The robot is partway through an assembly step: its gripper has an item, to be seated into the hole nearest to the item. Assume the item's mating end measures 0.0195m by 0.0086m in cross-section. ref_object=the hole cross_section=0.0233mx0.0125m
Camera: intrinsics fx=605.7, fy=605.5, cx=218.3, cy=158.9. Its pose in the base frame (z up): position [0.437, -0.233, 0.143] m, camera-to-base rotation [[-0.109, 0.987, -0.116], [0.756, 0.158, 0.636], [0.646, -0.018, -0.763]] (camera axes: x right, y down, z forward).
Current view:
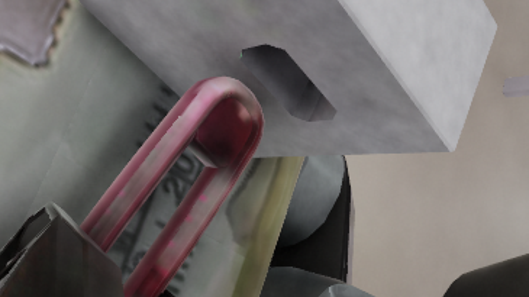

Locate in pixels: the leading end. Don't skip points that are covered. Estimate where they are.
(244, 91)
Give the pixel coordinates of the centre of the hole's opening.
(288, 85)
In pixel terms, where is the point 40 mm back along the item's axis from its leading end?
(127, 252)
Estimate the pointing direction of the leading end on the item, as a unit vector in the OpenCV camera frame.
[0.55, -0.77, 0.32]
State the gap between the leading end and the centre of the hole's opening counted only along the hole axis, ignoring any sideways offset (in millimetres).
4.0 mm
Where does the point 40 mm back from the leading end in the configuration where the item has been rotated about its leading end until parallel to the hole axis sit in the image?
(152, 265)
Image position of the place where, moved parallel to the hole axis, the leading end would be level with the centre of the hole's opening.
(252, 76)
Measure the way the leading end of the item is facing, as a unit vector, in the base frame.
[-0.86, 0.50, 0.13]
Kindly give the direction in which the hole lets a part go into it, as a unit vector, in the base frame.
[-0.90, 0.44, 0.00]
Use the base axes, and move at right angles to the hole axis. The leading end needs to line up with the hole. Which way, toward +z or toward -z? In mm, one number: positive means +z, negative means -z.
7.0
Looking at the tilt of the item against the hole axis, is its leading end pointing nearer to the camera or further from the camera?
nearer
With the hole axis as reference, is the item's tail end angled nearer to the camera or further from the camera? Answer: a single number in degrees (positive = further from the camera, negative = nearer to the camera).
4
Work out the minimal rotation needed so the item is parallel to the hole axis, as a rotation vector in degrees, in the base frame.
[-3, -7, 4]
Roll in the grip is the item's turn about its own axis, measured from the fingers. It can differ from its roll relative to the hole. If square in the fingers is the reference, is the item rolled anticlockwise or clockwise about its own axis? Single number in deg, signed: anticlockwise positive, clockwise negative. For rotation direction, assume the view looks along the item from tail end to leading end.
-1
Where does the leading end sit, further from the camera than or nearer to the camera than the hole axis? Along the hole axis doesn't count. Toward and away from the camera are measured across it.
further
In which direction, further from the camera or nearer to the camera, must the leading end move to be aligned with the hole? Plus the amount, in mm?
nearer, 3.4 mm
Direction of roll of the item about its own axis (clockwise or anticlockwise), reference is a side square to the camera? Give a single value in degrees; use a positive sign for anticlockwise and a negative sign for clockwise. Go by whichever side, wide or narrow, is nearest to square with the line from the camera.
-30
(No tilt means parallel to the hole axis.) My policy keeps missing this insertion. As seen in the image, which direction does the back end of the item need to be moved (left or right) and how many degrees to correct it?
Right, 7 degrees
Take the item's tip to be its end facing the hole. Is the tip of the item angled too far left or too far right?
Too far right
